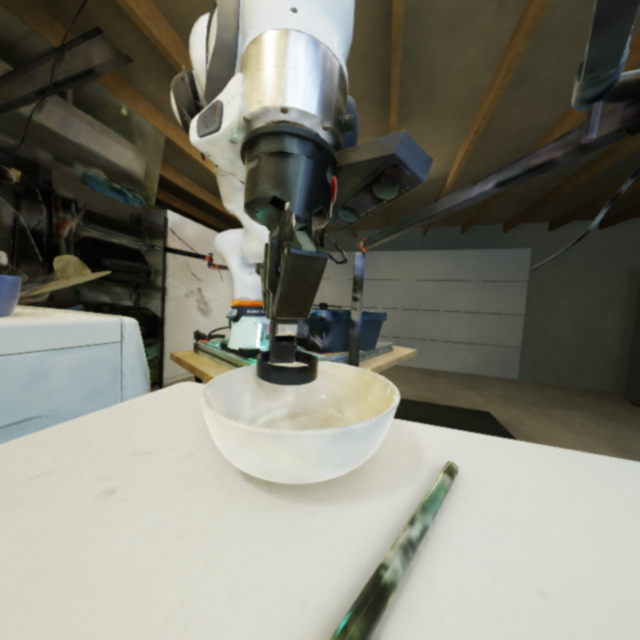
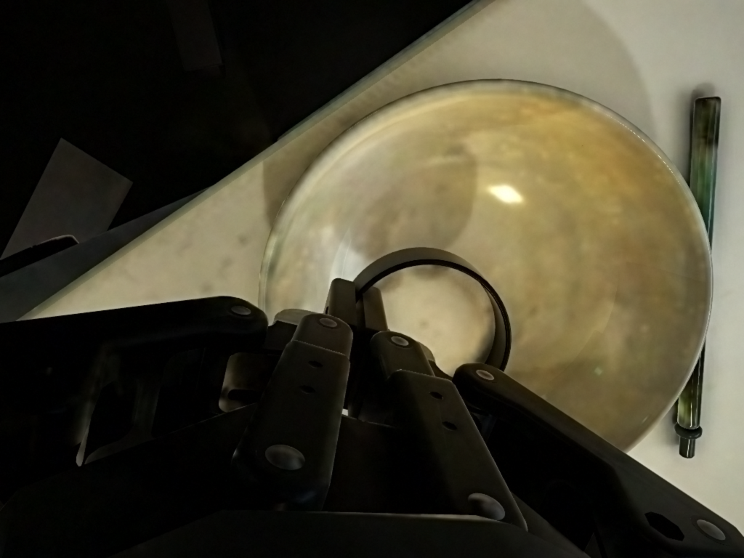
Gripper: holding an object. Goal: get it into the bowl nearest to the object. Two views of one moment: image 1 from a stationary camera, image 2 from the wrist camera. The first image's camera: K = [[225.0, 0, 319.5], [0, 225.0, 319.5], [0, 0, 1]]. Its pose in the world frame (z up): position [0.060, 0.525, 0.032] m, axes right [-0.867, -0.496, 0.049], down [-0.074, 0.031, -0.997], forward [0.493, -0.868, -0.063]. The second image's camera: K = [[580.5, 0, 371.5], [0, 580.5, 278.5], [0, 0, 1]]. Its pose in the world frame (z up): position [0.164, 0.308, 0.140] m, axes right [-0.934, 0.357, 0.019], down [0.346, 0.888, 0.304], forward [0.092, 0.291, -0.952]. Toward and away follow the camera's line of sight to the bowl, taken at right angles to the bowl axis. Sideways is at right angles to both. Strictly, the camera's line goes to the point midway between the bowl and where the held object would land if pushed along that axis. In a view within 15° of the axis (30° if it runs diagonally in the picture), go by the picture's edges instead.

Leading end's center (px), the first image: (287, 373)
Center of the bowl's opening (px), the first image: (302, 382)
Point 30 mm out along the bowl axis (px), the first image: (304, 344)
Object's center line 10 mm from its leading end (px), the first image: (288, 362)
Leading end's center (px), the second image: (417, 326)
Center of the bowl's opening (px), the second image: (480, 319)
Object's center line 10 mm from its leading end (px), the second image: (423, 339)
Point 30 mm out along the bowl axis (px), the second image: (502, 361)
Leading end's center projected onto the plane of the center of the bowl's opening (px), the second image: (417, 324)
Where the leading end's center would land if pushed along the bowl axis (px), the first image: (287, 376)
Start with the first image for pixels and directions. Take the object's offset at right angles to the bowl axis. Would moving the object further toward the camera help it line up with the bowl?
Yes
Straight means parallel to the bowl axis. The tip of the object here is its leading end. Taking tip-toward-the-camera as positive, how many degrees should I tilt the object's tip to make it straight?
2.6 degrees
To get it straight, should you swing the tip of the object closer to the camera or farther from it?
closer
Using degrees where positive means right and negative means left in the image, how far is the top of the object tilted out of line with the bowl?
2.9°
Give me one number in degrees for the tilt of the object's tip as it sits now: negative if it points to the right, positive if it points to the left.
+2.9°
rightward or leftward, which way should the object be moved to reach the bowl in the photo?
rightward
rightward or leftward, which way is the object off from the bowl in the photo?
leftward
